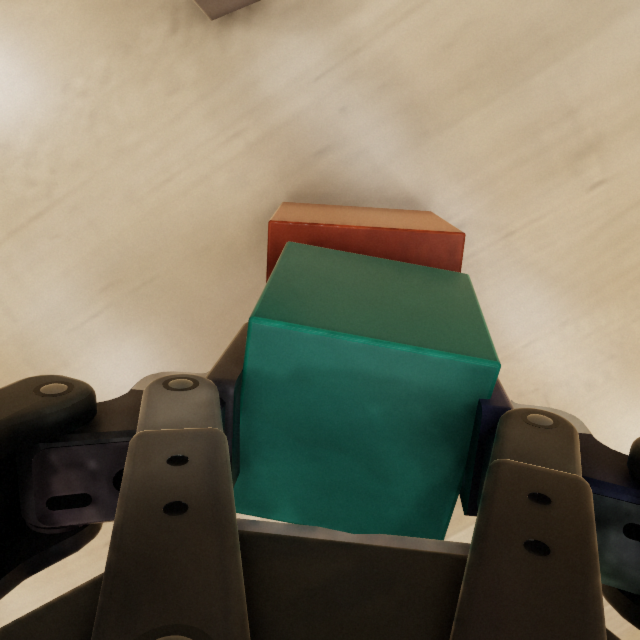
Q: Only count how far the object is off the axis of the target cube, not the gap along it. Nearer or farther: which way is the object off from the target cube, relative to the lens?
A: Farther
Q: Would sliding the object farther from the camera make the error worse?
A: Yes
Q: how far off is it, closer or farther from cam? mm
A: farther, 2.7 mm
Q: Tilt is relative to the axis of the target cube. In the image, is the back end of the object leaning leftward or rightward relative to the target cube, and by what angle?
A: Leftward, 7°
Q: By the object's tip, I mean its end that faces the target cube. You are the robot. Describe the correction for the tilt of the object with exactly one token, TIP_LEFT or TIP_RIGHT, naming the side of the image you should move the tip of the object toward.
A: TIP_LEFT
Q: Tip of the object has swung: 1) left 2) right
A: 2
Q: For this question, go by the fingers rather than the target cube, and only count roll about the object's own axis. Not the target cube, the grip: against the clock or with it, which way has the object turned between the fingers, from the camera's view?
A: with
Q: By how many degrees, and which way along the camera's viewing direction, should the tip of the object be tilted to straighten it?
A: 7° away from the camera
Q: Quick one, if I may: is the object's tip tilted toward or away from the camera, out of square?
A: Toward
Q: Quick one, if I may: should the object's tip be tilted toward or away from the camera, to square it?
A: Away
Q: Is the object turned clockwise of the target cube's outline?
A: Yes.
